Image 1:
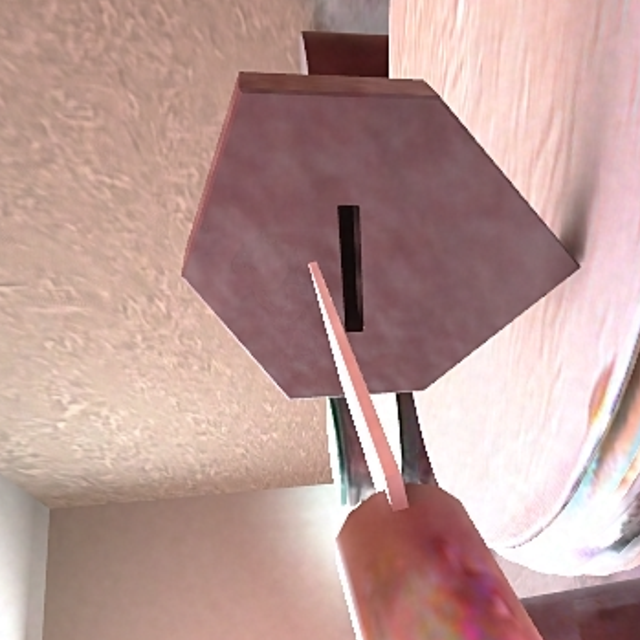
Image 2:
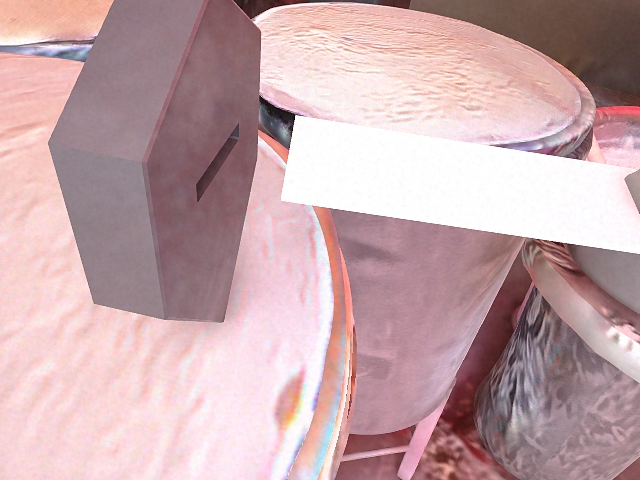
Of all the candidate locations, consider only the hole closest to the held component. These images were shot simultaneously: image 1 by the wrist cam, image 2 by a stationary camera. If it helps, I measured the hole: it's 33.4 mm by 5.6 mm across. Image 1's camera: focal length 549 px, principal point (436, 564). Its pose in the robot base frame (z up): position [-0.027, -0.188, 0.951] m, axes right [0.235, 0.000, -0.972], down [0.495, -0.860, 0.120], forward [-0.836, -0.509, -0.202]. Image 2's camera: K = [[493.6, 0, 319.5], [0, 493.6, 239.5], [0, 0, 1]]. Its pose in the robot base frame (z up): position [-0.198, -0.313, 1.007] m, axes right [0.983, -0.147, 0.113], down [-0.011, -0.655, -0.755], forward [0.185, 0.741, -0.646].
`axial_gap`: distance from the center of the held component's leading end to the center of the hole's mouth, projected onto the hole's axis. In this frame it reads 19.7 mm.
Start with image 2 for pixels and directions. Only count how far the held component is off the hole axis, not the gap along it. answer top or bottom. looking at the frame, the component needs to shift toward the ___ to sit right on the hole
bottom
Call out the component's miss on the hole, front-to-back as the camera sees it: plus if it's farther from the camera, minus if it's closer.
-8.5 mm
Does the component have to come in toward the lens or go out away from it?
out
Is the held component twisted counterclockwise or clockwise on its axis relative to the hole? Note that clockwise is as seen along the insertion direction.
counterclockwise
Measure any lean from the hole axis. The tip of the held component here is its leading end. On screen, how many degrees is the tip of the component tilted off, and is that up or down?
2°, down
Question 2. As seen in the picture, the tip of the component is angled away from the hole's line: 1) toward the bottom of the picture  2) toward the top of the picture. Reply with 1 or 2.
1
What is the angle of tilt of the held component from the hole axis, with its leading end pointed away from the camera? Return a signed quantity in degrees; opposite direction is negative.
-8
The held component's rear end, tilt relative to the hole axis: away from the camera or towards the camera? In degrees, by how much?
8° away
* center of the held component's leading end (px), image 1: (329, 325)
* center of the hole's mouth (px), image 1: (351, 273)
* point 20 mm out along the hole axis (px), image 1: (361, 306)
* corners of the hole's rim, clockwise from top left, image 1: (337, 205), (359, 205), (364, 331), (345, 332)
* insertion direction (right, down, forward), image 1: [-0.22, -0.75, 0.62]
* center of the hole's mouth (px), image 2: (219, 159)
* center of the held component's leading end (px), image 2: (288, 154)
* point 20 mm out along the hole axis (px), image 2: (291, 174)
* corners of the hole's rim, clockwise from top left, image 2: (239, 122), (239, 139), (197, 203), (196, 184)
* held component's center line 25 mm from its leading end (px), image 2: (386, 171)
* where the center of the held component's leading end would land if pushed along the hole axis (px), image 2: (212, 139)
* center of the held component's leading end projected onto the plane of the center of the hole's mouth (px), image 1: (322, 291)
